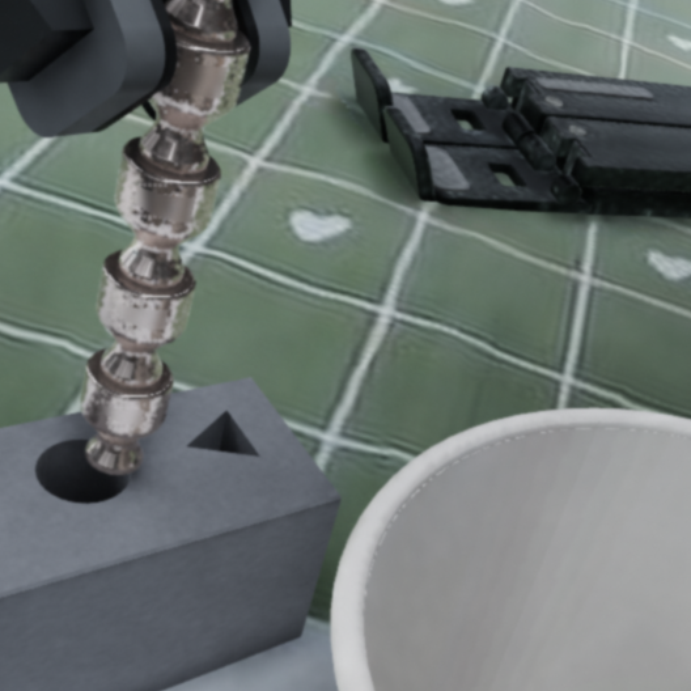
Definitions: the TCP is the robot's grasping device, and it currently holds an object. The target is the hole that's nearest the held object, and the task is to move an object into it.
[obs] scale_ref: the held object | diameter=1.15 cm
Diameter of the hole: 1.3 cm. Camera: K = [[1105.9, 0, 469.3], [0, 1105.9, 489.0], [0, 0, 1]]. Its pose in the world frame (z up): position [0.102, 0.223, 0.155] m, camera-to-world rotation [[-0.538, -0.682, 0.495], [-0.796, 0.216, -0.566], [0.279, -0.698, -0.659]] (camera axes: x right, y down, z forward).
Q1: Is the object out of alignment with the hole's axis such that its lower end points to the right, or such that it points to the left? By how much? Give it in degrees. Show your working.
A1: Lower end at (113, 458)
50 mm back along its center line: (177, 138)
If it were straight, that would be at (142, 143)
The difference has a component of 34.5 px to the right
At about 9.08 px/mm, that's 34.5 / 9.08 = 3.8 mm
Its back end leans asin(3.8 / 50) = 4° that way, so its lower end points to the left
Answer: Left, 4°
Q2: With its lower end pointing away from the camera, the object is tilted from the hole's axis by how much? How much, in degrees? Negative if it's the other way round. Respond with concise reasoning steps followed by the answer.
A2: If it were straight, the object would be seen about 46° from end-on
It's seen about 50° from end-on
Its back end leans 50 - 46 = 4° further from the camera, so its lower end points nearer to the camera
Answer: -4
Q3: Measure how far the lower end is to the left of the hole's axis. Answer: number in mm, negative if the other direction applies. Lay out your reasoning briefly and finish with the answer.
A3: Lower end at (113, 458), hole at (83, 470)
Gap along the axis ≈ 2.5 mm
Pushed straight in, it lands at (112, 470)
Its miss has a component of 28.4 px to the right
Scale that way ≈ 7.3 px/mm
Offset = 28.4 / 7.3 = 3.9 mm
Answer: -3.9
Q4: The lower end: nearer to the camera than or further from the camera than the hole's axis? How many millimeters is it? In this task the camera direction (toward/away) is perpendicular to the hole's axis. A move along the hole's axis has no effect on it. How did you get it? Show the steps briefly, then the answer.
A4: Lower end at (113, 458), hole at (83, 470)
Gap along the axis ≈ 2.5 mm
Pushed straight in, it lands at (112, 470)
Its miss has a component of 2.2 px further from the camera
Scale that way ≈ 4.86 px/mm
Offset = 2.2 / 4.86 = 0.5 mm
Answer: Further, 0.5 mm
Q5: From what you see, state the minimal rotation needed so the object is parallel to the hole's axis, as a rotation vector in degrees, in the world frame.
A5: [-5, -1, 0]
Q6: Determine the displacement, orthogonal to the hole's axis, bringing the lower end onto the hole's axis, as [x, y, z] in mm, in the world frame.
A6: [1.1, 3.7, 0.0]
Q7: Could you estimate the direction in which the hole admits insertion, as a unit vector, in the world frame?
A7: [0.00, 0.00, -1.00]
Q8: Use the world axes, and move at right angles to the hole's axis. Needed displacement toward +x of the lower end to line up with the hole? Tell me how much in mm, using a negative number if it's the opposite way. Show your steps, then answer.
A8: Move to the right ≈ -3.9 mm, along [-0.40, -0.92, 0.00]
Move further from the camera ≈ -0.5 mm, along [0.92, -0.40, 0.00]
x: -3.9 × -0.4 + -0.5 × 0.92 = 1.1 mm
Answer: +1.1
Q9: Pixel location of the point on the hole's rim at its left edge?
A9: (35, 466)
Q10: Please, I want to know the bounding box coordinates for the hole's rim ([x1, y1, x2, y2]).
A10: [35, 439, 131, 503]
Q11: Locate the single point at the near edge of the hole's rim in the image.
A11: (80, 503)
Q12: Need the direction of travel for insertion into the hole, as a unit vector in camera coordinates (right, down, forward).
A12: [-0.28, 0.70, 0.66]
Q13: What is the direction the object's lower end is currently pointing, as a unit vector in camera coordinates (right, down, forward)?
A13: [-0.34, 0.73, 0.59]
